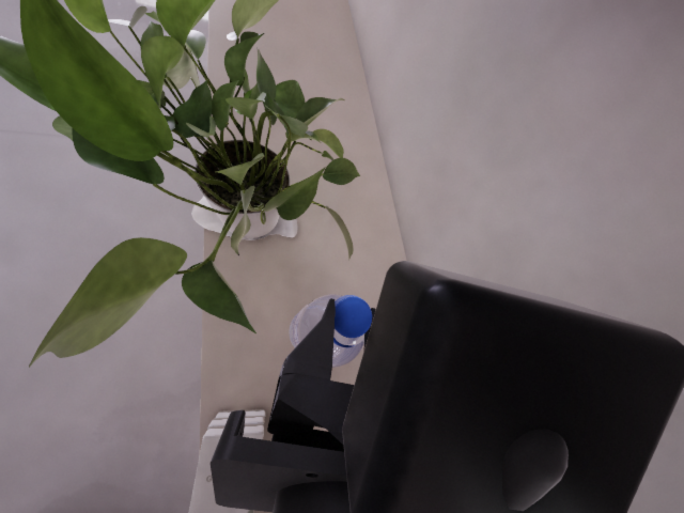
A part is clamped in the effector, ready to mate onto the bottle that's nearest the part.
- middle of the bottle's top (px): (351, 327)
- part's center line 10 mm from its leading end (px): (352, 316)
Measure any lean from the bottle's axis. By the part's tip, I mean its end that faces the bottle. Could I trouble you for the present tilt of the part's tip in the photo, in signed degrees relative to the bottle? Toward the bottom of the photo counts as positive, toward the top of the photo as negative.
-10°
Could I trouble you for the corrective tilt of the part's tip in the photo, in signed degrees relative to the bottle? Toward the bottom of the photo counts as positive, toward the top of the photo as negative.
+10°
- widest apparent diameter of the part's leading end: 41 px
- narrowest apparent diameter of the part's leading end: 39 px
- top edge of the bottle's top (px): (348, 310)
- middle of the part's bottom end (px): (349, 314)
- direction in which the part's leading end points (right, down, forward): [-0.16, 0.11, 0.98]
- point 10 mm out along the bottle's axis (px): (356, 327)
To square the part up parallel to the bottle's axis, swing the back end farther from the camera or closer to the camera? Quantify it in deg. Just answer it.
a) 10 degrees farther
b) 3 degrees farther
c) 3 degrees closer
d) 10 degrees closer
a
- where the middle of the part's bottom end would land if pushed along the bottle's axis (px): (346, 315)
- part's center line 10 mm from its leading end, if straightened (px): (353, 313)
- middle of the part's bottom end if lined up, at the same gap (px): (354, 327)
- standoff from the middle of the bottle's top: 6.9 mm
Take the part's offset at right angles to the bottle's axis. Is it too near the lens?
Yes
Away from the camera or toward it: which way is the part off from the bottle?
toward
